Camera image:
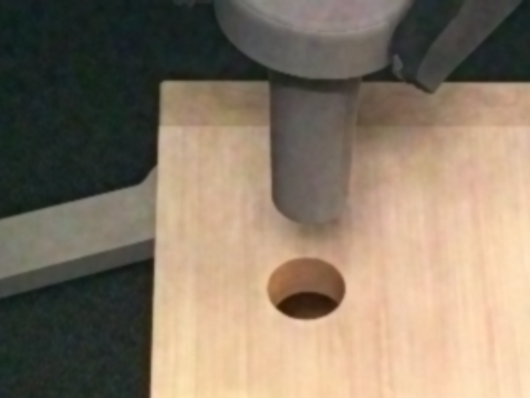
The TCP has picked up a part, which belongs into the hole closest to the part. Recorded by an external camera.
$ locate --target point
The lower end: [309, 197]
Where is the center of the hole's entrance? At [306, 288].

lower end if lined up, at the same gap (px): [302, 213]

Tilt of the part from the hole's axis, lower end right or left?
left

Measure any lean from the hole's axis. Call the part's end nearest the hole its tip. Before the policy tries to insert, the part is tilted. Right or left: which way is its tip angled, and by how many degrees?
Left, 4 degrees
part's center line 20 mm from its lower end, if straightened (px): [306, 125]

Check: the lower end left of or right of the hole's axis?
right

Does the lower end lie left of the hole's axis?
no
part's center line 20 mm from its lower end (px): [313, 120]
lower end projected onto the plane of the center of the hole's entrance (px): [313, 272]

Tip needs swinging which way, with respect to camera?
Away from the camera.

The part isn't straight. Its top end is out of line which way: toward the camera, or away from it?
away

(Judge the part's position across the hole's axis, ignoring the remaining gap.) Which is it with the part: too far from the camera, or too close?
Too far from the camera, 3.9 mm.

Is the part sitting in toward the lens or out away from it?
out
